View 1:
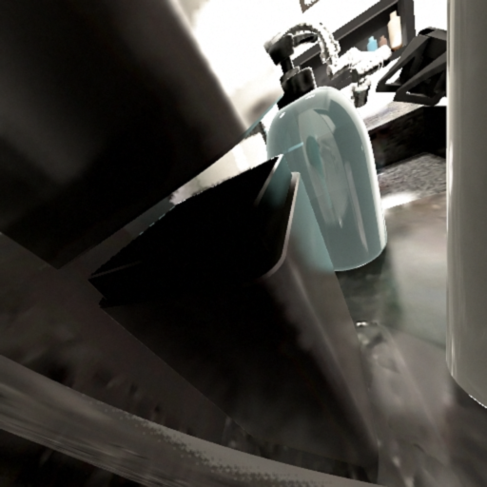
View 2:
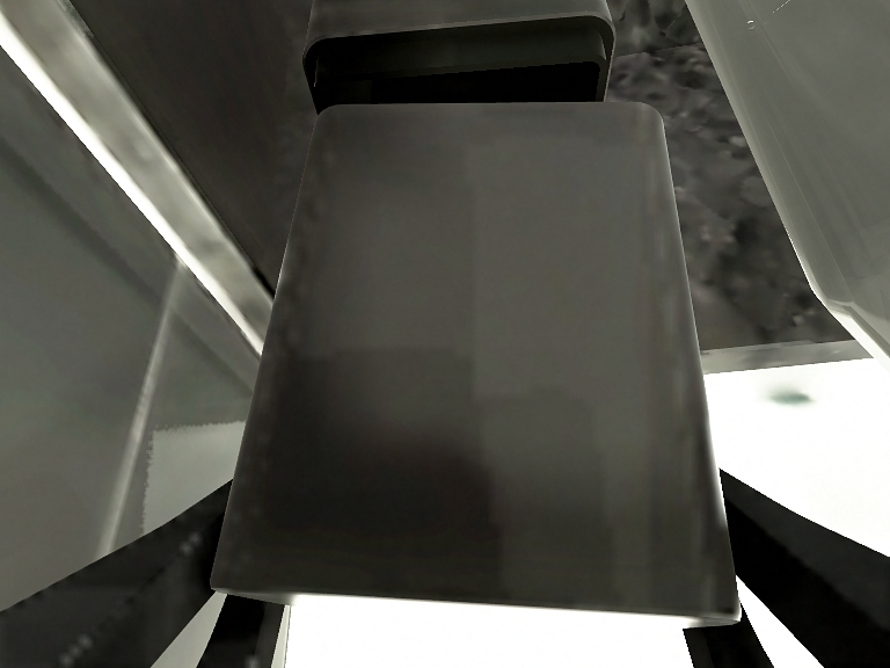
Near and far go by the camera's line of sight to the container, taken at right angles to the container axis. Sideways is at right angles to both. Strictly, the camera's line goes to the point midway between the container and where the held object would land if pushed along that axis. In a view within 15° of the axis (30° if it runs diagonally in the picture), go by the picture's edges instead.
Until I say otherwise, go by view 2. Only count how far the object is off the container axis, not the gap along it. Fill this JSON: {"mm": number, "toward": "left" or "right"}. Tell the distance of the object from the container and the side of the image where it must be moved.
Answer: {"mm": 4, "toward": "left"}

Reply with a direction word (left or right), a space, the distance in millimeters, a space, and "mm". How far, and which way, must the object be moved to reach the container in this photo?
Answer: left 4 mm

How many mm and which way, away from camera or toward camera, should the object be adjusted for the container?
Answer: 2 mm toward the camera.

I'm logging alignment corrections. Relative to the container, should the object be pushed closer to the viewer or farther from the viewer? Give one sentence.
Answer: It should be pushed closer to the viewer.

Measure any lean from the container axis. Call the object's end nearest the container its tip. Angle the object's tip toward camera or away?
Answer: away

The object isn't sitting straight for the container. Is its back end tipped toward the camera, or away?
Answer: Away

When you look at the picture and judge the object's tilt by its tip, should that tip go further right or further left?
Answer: The tip should go further left.

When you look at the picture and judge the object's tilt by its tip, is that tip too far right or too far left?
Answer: The tip is too far right.

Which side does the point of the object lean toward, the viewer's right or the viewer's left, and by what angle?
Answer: The viewer's right, 5°
